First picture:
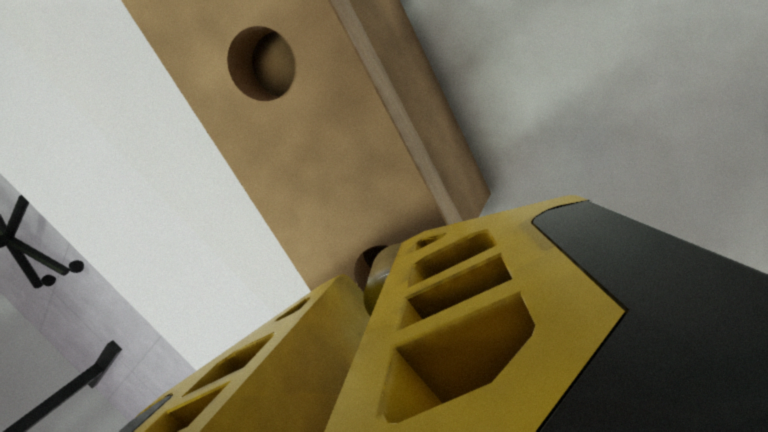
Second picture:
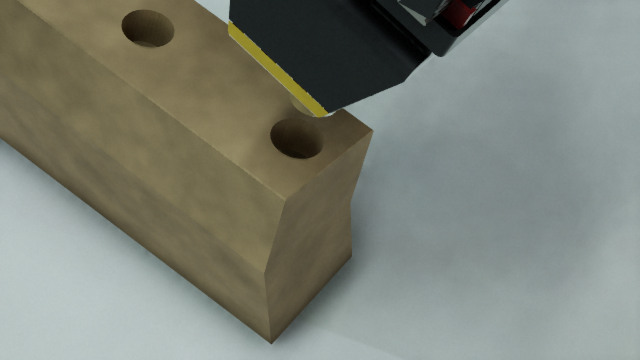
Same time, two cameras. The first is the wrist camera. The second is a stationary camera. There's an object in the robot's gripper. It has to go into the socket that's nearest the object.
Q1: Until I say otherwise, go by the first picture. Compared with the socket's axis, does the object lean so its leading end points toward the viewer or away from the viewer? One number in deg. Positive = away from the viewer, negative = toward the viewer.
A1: +0.3

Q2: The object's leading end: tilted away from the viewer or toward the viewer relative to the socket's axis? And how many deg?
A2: away, 0.3 degrees

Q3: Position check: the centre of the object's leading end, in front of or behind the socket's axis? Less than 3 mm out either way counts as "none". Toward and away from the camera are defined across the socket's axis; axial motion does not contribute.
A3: in front

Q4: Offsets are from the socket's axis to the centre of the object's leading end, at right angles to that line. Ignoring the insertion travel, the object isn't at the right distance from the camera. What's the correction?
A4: Move it farther from the camera.
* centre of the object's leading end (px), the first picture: (404,271)
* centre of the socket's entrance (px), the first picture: (384,273)
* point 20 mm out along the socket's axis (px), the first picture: (372,319)
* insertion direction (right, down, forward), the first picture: [0.12, -0.34, 0.93]
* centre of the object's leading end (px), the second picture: (314,99)
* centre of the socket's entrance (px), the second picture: (297,138)
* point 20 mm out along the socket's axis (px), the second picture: (311,88)
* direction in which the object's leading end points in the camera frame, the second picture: [-0.21, 0.67, 0.71]
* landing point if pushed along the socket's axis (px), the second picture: (308,121)
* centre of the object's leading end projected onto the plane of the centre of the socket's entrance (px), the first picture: (406,254)
